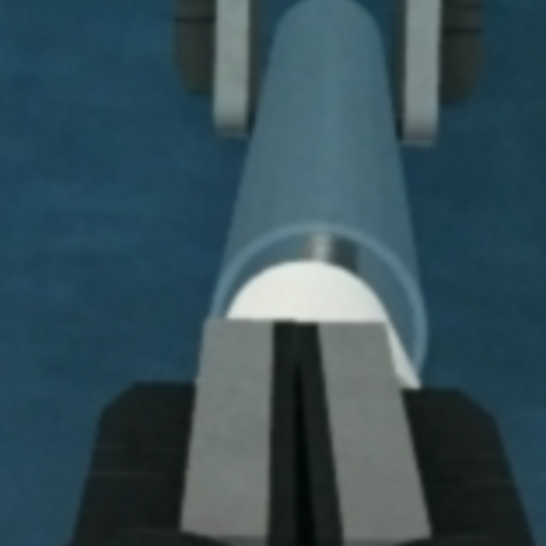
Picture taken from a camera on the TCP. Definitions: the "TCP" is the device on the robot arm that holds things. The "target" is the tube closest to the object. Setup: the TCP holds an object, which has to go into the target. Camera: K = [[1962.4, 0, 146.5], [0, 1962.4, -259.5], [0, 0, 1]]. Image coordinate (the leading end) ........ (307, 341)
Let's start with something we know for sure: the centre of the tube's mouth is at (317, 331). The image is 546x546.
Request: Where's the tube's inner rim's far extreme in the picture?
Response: (315, 429)

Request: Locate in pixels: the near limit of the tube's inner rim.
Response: (320, 234)

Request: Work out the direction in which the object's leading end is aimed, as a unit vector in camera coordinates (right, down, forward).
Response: [0.08, -0.07, 0.99]

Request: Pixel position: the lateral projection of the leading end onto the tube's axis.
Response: (317, 376)

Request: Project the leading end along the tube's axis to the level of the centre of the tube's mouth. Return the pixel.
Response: (308, 299)

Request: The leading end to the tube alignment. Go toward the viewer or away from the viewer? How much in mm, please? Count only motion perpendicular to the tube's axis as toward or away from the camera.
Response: Away, 3 mm

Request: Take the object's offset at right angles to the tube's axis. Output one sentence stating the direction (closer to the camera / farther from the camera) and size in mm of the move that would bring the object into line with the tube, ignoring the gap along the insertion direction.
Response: Move it 3 mm farther from the camera.

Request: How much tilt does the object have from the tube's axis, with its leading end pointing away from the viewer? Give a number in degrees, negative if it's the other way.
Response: -5

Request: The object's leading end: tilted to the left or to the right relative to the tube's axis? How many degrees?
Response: Left, 1°
